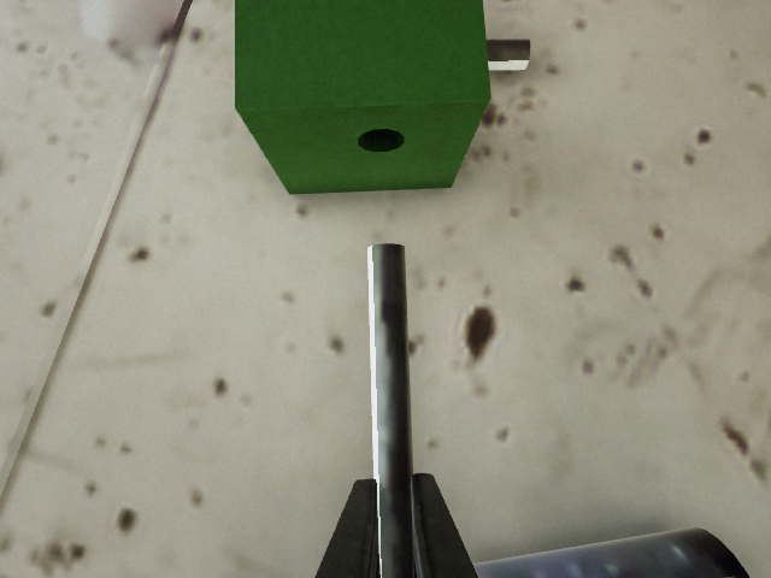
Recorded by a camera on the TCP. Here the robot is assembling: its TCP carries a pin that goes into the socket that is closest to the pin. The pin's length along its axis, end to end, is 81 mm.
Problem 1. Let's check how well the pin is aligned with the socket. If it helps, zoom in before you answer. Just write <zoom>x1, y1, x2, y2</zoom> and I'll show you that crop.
<zoom>190, 10, 570, 390</zoom>
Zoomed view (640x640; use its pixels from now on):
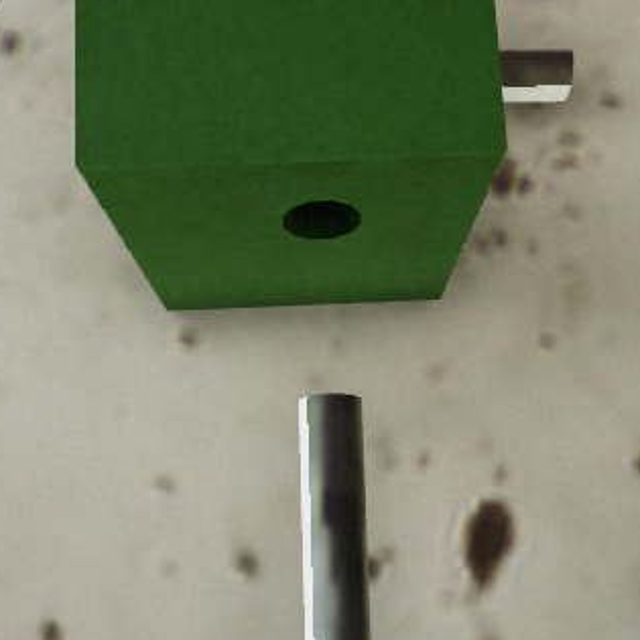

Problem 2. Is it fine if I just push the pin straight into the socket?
Yes. It's lined up and straight, so push it straight in.
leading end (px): x=330, y=400
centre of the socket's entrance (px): x=321, y=221
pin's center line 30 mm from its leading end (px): x=337, y=613
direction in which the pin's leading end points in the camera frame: [-0.03, -0.99, 0.13]
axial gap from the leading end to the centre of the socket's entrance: 27.1 mm
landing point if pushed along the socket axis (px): x=321, y=223
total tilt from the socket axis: 1 deg
